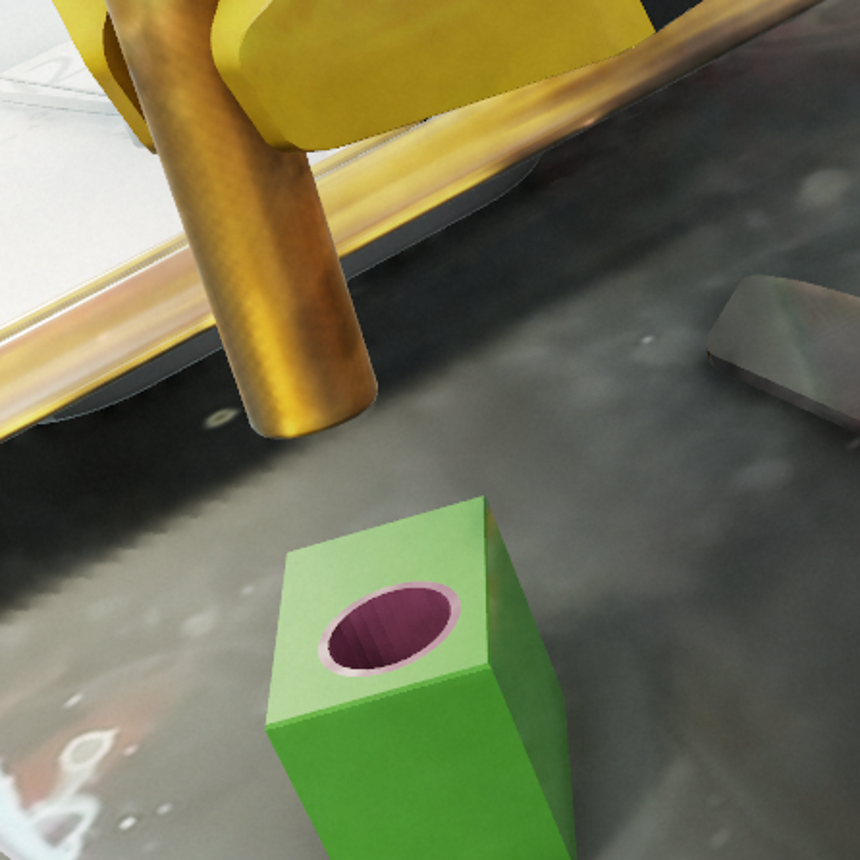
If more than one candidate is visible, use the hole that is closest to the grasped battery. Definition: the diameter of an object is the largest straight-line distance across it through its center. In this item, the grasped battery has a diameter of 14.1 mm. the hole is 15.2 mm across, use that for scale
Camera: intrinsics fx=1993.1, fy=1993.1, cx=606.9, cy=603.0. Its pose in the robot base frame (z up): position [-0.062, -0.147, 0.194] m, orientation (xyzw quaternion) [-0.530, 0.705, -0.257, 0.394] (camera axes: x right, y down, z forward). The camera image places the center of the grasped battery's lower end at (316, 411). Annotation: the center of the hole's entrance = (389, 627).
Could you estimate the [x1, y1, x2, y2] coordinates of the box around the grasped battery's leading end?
[252, 383, 380, 441]
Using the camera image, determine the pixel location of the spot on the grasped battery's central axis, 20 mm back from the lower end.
(259, 236)
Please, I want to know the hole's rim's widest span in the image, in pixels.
130
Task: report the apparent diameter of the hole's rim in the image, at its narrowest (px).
69
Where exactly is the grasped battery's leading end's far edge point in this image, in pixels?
(306, 391)
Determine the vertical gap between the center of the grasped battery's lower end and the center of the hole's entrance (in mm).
30
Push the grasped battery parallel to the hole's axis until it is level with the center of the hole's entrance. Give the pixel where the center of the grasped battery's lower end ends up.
(412, 631)
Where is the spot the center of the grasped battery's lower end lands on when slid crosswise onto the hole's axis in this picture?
(292, 409)
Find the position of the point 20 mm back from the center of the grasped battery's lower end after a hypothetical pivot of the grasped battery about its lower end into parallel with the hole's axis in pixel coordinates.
(244, 247)
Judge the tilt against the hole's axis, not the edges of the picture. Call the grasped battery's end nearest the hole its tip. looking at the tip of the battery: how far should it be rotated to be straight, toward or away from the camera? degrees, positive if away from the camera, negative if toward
+5°
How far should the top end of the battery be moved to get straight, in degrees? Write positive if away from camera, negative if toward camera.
-5°
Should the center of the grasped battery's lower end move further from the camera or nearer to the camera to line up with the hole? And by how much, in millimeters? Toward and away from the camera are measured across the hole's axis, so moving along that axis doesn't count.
3 mm further
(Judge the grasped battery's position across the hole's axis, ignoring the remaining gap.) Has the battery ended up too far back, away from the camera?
No
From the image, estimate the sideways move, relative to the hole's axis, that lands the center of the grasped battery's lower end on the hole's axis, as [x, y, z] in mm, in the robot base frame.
[2.3, 2.8, 0.0]
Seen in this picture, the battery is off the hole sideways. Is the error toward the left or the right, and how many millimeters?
Toward the right, 2 mm
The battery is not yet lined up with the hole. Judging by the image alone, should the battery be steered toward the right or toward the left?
Toward the left
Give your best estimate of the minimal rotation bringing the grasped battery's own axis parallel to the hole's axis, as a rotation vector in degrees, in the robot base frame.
[-4, -6, 0]
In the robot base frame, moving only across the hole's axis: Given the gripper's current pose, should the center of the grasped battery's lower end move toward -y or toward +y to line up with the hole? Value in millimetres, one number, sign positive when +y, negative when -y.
3
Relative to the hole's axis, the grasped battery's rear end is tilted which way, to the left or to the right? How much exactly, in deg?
5° right
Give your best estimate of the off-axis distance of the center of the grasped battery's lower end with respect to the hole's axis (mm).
4
